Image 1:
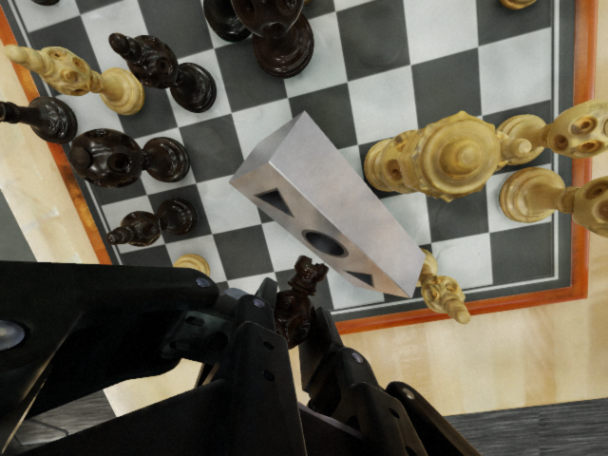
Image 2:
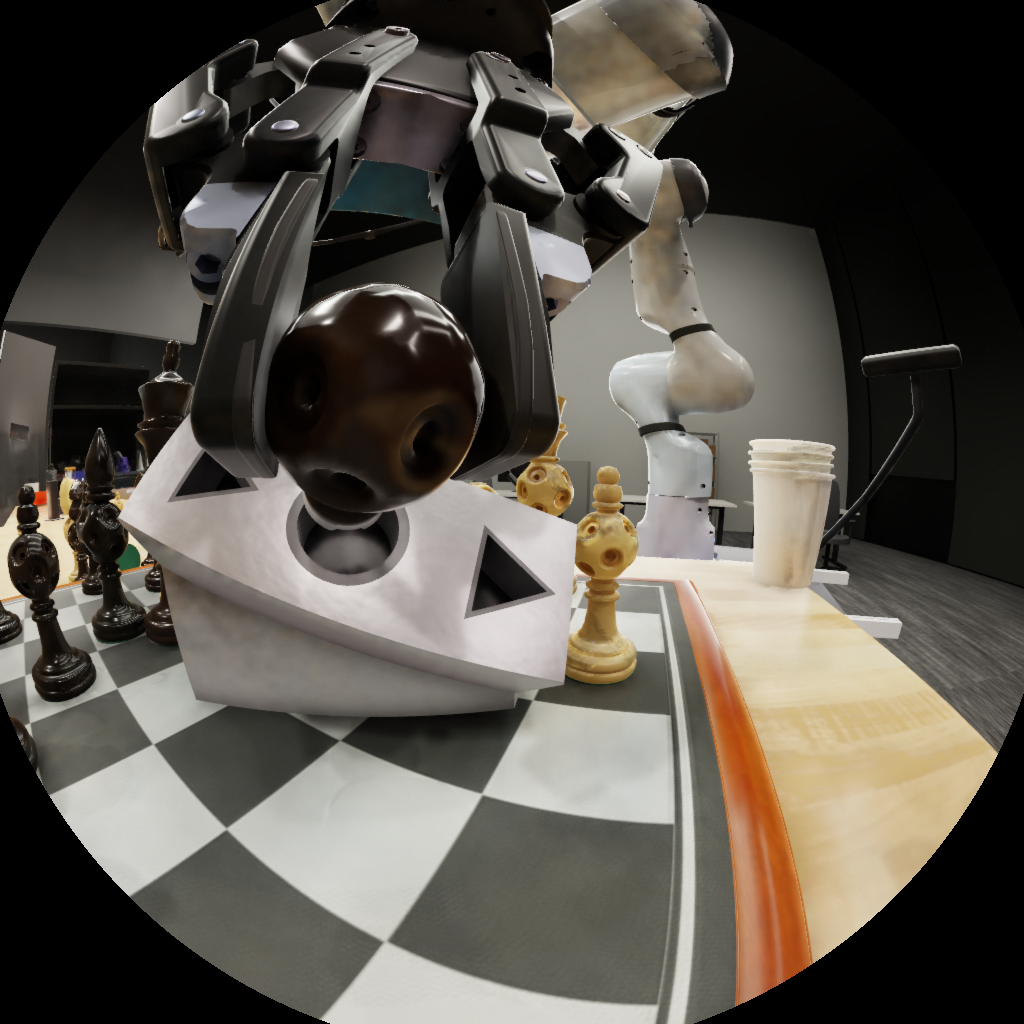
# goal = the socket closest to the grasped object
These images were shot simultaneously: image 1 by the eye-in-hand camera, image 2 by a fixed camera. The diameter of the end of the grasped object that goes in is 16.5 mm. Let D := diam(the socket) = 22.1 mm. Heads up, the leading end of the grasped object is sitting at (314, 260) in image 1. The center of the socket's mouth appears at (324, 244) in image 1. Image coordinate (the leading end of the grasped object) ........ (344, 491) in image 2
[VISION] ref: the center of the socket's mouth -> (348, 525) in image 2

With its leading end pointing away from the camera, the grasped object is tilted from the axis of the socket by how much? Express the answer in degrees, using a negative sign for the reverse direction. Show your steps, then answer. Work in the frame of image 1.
If it were straight, the grasped object would be seen about 74° from end-on
It's seen about 85° from end-on
Its back end leans 85 - 74 = 11° away from the camera, so its leading end points towards the camera
Answer: -11

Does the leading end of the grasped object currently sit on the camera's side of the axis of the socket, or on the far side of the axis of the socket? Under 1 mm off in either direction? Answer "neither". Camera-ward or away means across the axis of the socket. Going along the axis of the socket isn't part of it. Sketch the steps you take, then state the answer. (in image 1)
Image 1: leading end at (314, 260), socket at (324, 244)
Image 2: leading end at (344, 491), socket at (348, 525)
Let g be the gap along the axis, d the offset away from image 1's camera, and s the offset to the right in image 1
s ≈ -0.5 mm
In image 1 it looks 9.6 mm out along the axis: 0.94 g + 0.34 d = 9.6
In image 2 it looks 6.2 mm out along the axis: 0.45 g - 0.86 d + 0.24 s = 6.2
Solving: g = 10.8 mm, d = -1.7 mm
Answer: camera's side

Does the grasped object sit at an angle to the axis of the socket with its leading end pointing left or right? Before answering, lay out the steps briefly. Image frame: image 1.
Leading end at (314, 260)
30 mm back along its center line: (288, 318)
If it were straight, that would be at (285, 317)
The difference has a component of 3.2 px right
At about 2.15 px/mm, that's 3.2 / 2.15 = 1.5 mm
Its back end leans asin(1.5 / 30) = 3° that way, so its leading end points left
Answer: left

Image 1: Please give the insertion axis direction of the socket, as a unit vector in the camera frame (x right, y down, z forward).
[0.46, -0.81, 0.36]

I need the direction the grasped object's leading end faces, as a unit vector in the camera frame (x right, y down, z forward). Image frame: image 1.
[0.42, -0.89, 0.18]

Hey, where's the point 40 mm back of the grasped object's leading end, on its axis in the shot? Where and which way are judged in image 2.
(397, 342)

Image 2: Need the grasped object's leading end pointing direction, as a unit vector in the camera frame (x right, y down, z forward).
[-0.50, 0.32, 0.80]

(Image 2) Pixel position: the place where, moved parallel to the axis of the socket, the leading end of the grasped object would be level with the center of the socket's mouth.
(344, 518)

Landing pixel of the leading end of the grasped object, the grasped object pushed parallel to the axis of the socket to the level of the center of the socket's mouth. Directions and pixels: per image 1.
(324, 242)
